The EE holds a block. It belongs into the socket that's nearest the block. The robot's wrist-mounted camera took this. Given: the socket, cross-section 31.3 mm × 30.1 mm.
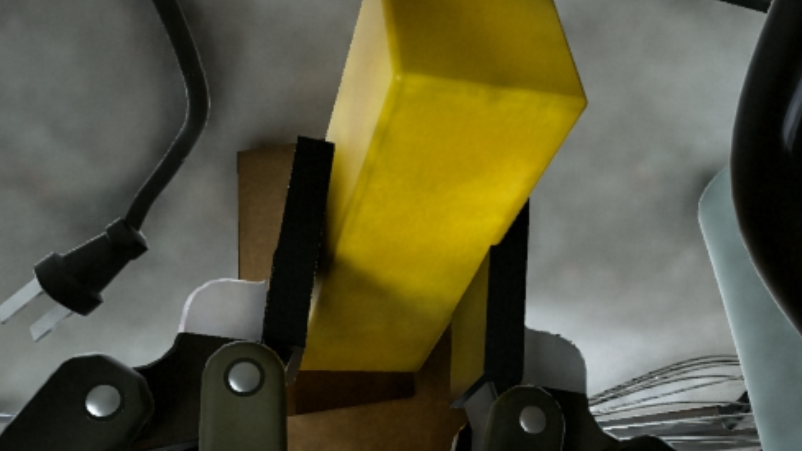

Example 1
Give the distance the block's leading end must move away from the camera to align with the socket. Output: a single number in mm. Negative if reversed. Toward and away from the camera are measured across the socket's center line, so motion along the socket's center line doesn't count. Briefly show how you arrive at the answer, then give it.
Leading end at (353, 319), socket at (342, 348)
Gap along the axis ≈ 9.4 mm
Pushed straight in, it lands at (359, 338)
Its miss has a component of 4.3 px away from the camera
Scale that way ≈ 3.69 px/mm
Offset = 4.3 / 3.69 = 1.2 mm
Final answer: -1.2
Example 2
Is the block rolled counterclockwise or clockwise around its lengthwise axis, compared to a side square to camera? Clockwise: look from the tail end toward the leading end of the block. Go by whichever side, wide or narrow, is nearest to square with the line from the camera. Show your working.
Across its leading end, its midline runs from (291, 317) to (412, 321)
Square to the camera, that would run from (296, 294) to (410, 343)
So it's rolled about 25° counterclockwise
Final answer: Counterclockwise
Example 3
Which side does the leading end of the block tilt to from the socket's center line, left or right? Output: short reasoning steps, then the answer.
Leading end at (353, 319)
50 mm back along its center line: (415, 174)
If it were straight, that would be at (312, 173)
The difference has a component of 98.9 px right
At about 5.78 px/mm, that's 98.9 / 5.78 = 17.1 mm
Its tail end leans asin(17.1 / 50) = 20° that way, so its leading end points left
Final answer: Left
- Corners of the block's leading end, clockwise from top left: (289, 266), (405, 273), (419, 373), (294, 372)
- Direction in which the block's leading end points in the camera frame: [-0.29, 0.54, 0.79]
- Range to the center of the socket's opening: 17.8 cm
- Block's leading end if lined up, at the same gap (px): (336, 329)
